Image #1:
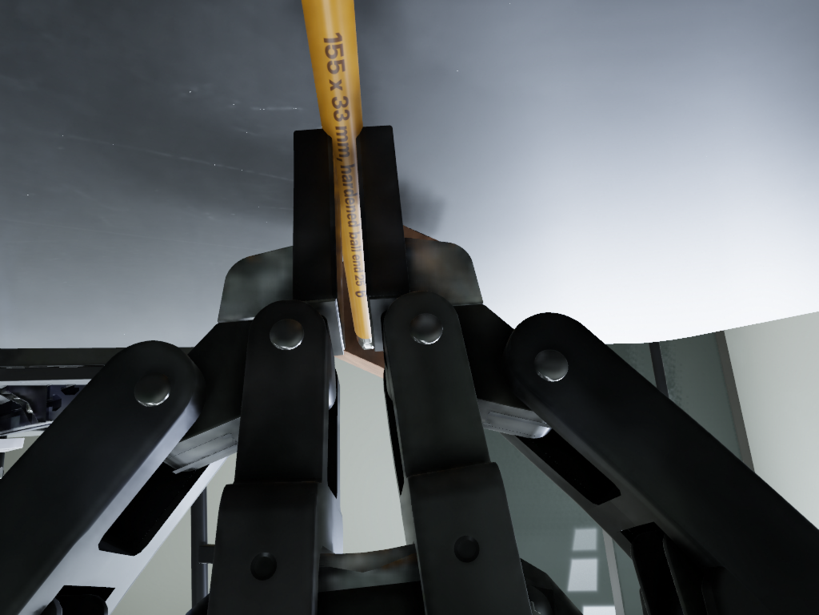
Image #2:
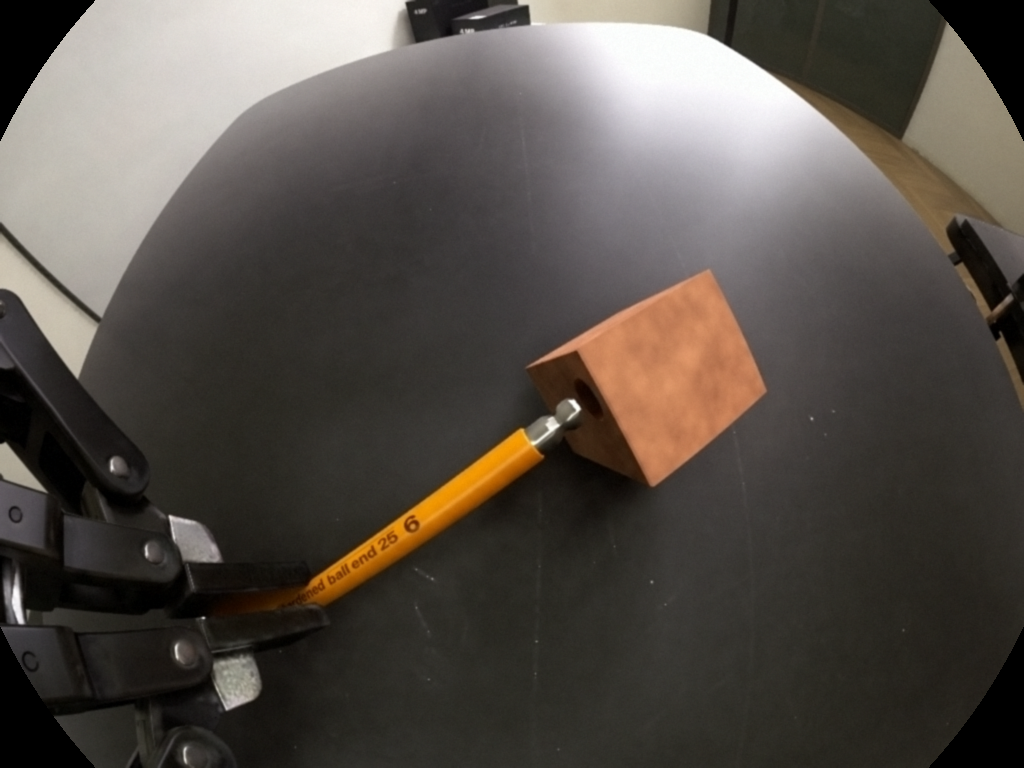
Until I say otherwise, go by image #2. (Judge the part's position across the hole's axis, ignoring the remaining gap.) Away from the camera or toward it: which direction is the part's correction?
Away from the camera.
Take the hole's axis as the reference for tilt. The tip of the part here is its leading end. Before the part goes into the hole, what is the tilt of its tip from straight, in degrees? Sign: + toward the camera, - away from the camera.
+14°
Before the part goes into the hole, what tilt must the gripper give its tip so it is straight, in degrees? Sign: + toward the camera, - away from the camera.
-14°
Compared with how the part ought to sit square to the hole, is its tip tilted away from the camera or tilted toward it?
Toward it
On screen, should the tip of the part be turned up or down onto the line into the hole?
down
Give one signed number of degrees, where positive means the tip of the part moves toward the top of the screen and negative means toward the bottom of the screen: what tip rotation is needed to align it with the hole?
-5
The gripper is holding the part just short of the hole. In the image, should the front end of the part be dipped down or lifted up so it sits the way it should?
down
